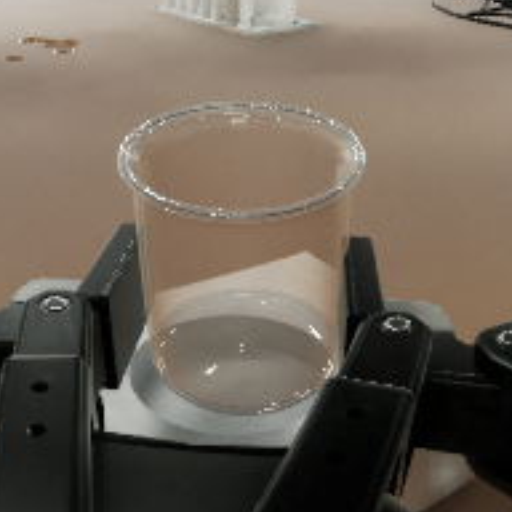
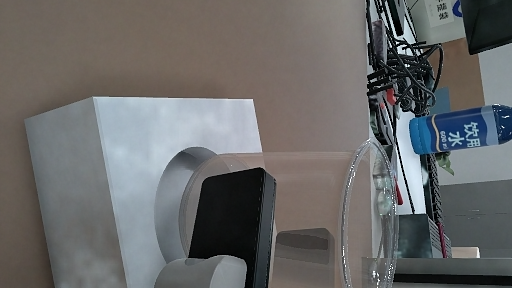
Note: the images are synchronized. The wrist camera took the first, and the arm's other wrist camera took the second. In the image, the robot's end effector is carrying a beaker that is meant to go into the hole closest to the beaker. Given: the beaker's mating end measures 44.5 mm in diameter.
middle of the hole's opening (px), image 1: (232, 368)
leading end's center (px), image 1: (245, 357)
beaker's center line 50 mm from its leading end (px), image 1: (241, 185)
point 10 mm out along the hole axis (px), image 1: (231, 336)
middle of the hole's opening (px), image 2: (204, 213)
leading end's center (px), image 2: (216, 214)
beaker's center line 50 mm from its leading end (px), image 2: (347, 226)
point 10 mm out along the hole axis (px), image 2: (226, 211)
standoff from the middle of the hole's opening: 3 mm
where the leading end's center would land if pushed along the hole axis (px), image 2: (209, 214)
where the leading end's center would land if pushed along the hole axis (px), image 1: (245, 367)
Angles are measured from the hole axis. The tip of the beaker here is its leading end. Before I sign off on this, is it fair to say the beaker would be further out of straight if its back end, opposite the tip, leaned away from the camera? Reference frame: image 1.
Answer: No
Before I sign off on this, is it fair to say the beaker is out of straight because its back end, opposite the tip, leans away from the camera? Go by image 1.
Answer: No
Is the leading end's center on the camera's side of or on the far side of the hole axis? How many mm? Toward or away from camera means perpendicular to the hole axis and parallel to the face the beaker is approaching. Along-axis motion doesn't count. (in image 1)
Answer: 0 mm
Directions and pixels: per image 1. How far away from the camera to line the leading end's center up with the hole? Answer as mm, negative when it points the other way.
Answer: 0
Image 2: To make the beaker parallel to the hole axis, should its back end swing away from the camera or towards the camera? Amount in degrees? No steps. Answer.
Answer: away, 3°
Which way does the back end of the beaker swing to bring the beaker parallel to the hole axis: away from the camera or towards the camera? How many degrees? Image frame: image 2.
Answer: away, 3°
